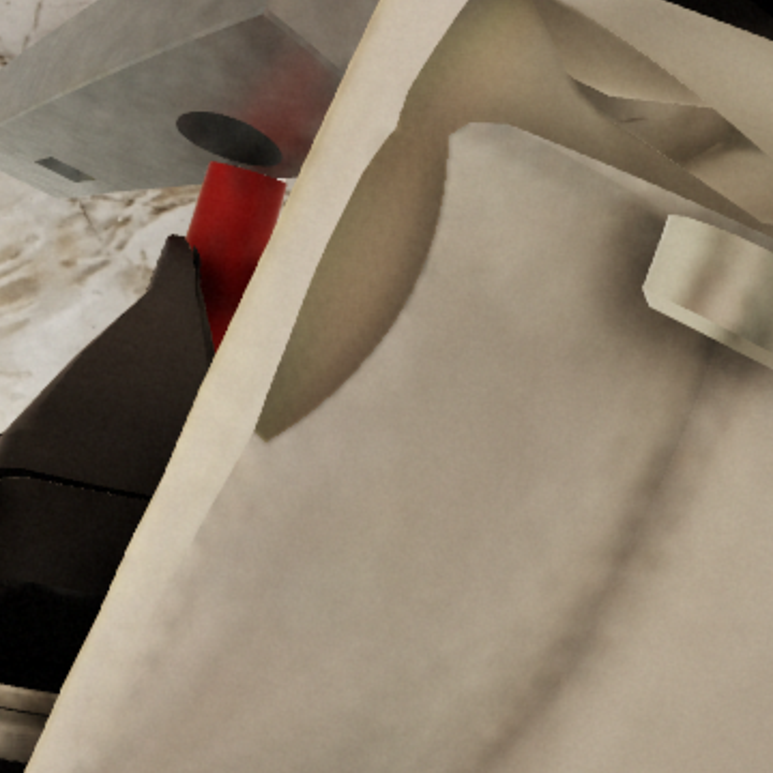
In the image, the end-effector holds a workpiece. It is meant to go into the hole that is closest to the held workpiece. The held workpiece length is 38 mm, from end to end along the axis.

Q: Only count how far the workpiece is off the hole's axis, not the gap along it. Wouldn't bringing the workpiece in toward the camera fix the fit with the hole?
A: Yes
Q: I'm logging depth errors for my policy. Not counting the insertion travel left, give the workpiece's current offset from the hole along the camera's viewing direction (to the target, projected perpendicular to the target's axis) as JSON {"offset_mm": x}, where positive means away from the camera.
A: {"offset_mm": 4}
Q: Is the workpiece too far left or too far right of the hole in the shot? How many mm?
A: Right, 6 mm
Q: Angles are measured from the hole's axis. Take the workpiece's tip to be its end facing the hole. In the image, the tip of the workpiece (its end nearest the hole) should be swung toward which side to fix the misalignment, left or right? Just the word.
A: right
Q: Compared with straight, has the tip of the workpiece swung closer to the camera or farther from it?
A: closer
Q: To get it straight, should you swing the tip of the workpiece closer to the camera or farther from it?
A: farther
